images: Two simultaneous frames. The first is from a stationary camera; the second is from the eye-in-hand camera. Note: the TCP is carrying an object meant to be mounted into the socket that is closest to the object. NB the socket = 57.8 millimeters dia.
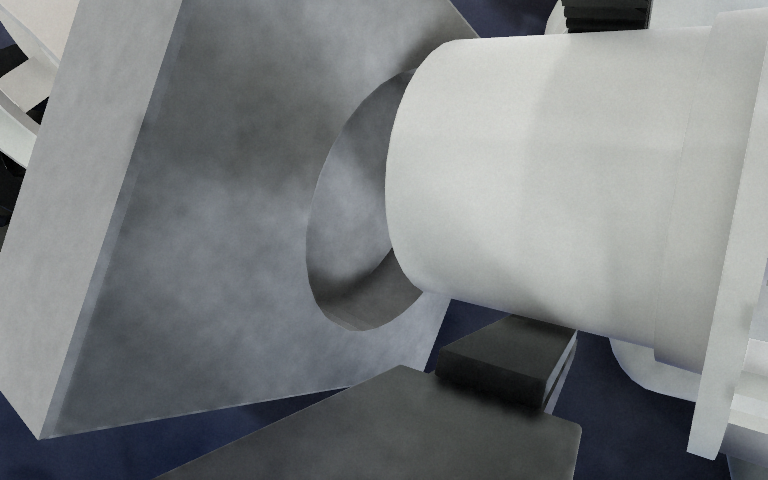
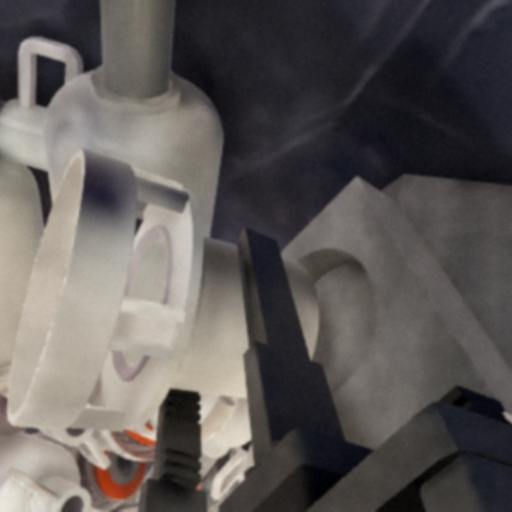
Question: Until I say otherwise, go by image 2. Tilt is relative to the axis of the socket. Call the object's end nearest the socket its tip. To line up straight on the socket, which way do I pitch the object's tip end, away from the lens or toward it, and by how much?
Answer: Away from the lens, 7°
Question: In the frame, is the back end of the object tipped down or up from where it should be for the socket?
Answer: down
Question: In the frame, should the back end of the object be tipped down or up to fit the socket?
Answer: up
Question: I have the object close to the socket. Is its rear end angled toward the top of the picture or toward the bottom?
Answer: Bottom
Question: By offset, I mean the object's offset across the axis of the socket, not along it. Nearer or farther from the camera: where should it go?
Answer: nearer
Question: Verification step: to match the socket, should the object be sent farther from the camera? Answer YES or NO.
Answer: NO
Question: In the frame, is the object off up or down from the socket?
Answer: down
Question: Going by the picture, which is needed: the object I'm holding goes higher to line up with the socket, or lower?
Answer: higher
